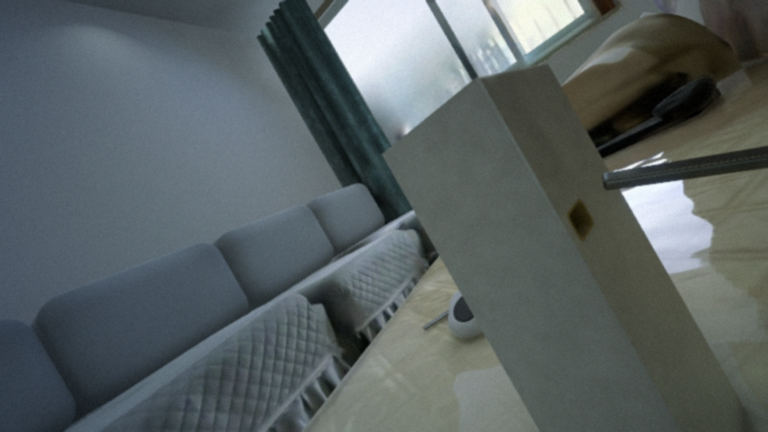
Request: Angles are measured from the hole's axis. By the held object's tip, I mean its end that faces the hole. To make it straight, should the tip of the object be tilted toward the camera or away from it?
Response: The tip should be tilted 17° away from the camera.
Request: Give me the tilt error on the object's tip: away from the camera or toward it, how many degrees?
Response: Toward the camera, 17°
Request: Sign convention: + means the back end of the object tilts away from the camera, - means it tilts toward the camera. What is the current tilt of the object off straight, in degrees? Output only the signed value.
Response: +17
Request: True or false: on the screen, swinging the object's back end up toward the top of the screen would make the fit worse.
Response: False
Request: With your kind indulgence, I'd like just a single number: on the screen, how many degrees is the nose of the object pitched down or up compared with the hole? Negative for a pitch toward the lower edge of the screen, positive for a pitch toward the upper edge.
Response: +14°
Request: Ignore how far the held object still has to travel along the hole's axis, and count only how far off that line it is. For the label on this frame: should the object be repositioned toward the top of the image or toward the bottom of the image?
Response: Bottom
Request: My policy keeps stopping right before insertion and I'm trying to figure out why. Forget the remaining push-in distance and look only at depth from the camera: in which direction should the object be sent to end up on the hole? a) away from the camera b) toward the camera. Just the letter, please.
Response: b
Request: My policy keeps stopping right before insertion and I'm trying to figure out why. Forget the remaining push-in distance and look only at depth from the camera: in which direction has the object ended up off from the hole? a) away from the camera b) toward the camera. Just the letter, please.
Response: a
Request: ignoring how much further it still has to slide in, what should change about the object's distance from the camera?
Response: make it closer
